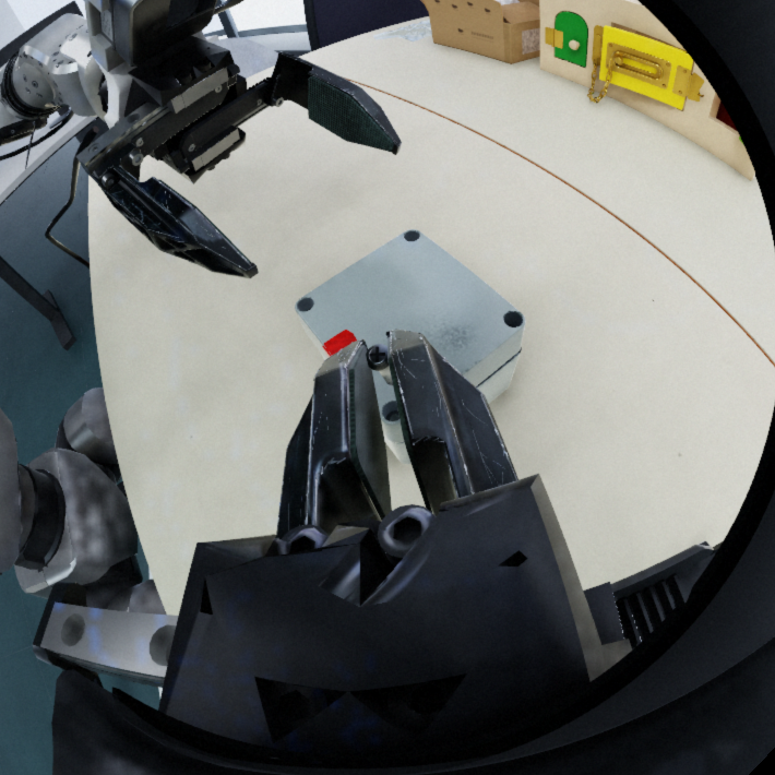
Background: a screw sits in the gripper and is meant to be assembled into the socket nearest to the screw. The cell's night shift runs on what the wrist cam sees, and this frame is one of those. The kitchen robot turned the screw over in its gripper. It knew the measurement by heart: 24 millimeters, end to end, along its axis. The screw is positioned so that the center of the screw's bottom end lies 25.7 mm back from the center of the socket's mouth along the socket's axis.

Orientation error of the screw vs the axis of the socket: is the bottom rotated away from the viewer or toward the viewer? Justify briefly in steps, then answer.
Bottom at (393, 380)
20 mm back along its center line: (380, 359)
If it were straight, that would be at (384, 346)
The difference has a component of 10.3 px toward the viewer
At about 3.16 px/mm, that's 10.3 / 3.16 = 3.3 mm
Its top leans asin(3.3 / 20) = 9° that way, so its bottom points away from the viewer
Final answer: Away
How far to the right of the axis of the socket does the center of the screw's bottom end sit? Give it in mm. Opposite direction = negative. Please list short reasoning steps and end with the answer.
Bottom at (393, 380), socket at (392, 410)
Gap along the axis ≈ 25.7 mm
Pushed straight in, it lands at (401, 411)
Its miss has a component of 7.7 px to the right
Scale that way ≈ 2.69 px/mm
Offset = 7.7 / 2.69 = 2.9 mm
Final answer: 2.9
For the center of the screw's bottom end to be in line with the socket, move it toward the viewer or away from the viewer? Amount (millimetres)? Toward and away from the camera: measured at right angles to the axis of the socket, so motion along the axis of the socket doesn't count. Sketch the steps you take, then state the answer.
Bottom at (393, 380), socket at (392, 410)
Gap along the axis ≈ 25.7 mm
Pushed straight in, it lands at (401, 411)
Its miss has a component of 2.7 px toward the viewer
Scale that way ≈ 2.47 px/mm
Offset = 2.7 / 2.47 = 1.1 mm
Final answer: Away, 1.1 mm
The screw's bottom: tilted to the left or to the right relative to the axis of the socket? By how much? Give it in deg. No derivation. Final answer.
Right, 6°
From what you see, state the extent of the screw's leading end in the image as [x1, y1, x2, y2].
[386, 373, 399, 386]
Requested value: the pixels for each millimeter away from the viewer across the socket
2.5
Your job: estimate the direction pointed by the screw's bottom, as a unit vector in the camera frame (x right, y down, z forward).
[0.30, 0.32, 0.90]
